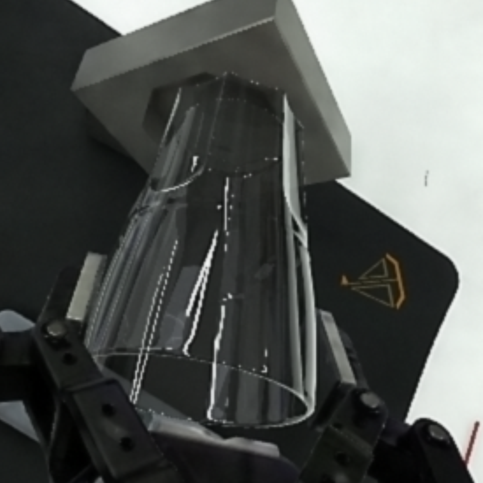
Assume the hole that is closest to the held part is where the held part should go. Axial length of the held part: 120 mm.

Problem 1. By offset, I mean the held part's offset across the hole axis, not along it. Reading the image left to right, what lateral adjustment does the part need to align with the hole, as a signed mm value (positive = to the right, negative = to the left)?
-9.5 mm
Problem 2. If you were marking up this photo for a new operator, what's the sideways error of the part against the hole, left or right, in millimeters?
Right, 9.5 mm
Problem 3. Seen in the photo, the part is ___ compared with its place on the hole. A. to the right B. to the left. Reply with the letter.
A
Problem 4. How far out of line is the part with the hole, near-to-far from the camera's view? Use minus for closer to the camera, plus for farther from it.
-6.8 mm
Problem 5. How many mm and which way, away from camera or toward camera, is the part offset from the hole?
6.8 mm toward the camera.
